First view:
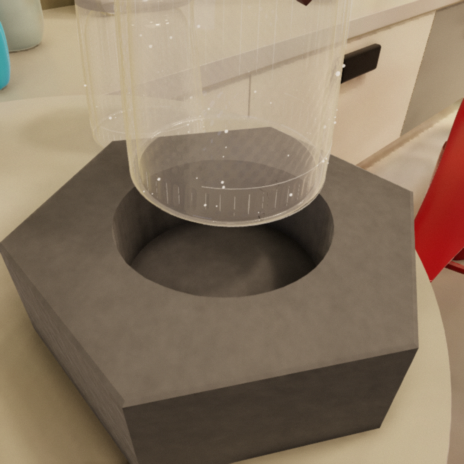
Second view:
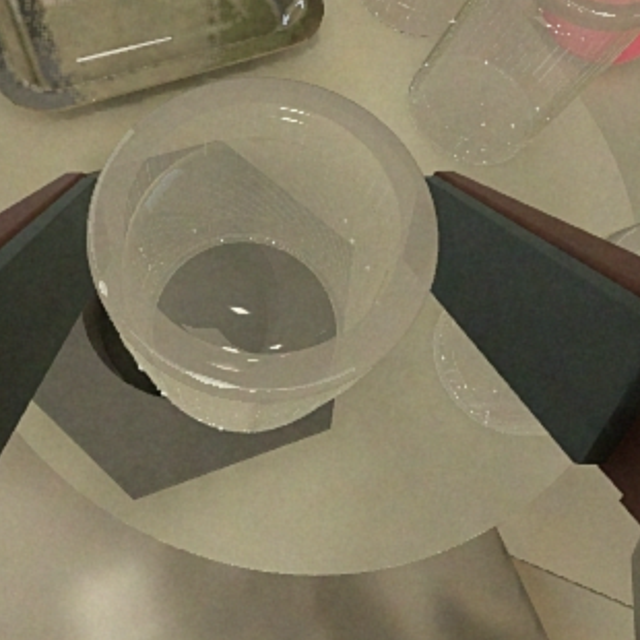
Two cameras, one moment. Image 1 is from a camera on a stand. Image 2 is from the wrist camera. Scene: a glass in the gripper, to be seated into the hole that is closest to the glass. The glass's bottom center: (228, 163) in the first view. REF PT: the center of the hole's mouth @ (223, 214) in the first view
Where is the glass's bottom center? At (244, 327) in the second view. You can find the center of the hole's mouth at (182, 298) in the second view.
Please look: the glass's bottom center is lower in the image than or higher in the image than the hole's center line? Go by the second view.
lower

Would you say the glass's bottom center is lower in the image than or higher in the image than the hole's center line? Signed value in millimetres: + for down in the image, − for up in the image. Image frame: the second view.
13.3

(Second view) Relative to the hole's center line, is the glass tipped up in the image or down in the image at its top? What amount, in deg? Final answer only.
up, 1 degree

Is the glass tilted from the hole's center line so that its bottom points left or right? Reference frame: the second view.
right

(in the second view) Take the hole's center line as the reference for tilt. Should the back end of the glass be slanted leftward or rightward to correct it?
It should be slanted rightward.
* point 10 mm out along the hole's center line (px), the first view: (223, 192)
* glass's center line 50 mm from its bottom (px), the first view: (232, 40)
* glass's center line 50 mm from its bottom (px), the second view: (250, 287)
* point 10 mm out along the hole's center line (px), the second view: (181, 291)
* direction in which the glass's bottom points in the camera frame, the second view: [0.00, 0.27, 0.96]
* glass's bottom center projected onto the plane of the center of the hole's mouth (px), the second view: (242, 330)
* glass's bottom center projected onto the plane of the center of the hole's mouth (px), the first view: (228, 174)

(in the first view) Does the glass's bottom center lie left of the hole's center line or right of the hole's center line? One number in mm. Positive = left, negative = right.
-1.8

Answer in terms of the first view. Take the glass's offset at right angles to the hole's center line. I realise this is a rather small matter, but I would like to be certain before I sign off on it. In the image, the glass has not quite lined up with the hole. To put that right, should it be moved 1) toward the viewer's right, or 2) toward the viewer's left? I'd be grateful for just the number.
2
